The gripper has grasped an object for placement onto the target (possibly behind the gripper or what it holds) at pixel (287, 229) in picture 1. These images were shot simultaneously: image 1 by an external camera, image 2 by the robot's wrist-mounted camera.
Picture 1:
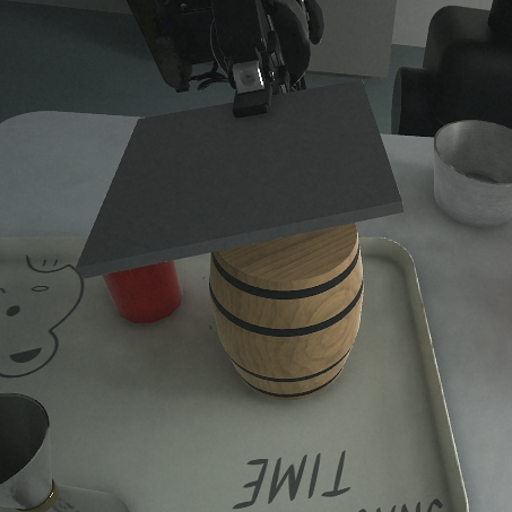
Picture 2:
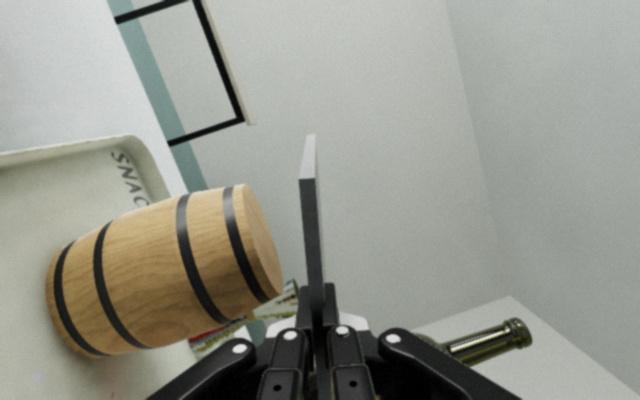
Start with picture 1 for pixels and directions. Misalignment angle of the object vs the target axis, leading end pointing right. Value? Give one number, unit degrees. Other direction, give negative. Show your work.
Leading end at [253, 164]
10 mm back along its center line: [247, 147]
If it were straight, that would be at [252, 148]
The difference has a component of 4.7 px left
At about 2.01 px/mm, that's 4.7 / 2.01 = 2.3 mm
Its rear end leans asin(2.3 / 10) = 13° that way, so its leading end points right
So: 13
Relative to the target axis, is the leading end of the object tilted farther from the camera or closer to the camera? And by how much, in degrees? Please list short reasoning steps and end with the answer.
Leading end at [253, 164]
10 mm back along its center line: [247, 147]
If it were straight, that would be at [252, 148]
The difference has a component of 1.2 px farther from the camera
At about 1.09 px/mm, that's 1.2 / 1.09 = 1.1 mm
Its rear end leans asin(1.1 / 10) = 6° that way, so its leading end points closer to the camera
So: Closer, 6 deg
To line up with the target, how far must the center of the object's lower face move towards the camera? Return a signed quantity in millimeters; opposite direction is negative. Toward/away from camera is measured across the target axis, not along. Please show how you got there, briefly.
Picture 1: leading end at [253, 164], target at [287, 229]
Picture 2: leading end at [313, 259], target at [264, 238]
Let g be the gap along the axis, d the offset away from picture 1's camera, and s the offset to the right in picture 1
s ≈ -15.4 mm
In picture 1 it looks 35.7 mm out along the axis: 0.74 g + 0.68 d + 0.02 s = 35.7
In picture 2 it looks 24.8 mm out along the axis: 0.99 g - 0.15 d - 0.06 s = 24.8
Solving: g = 27.6 mm, d = 22.9 mm
So: 22.9
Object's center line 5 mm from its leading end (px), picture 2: [321, 259]
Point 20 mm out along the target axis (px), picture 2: [292, 228]
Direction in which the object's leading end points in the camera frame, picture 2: [-1.00, 0.07, 0.01]
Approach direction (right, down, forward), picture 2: [-0.95, 0.32, -0.02]
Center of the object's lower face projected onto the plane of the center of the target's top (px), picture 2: [271, 274]
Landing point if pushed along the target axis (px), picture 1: [257, 203]
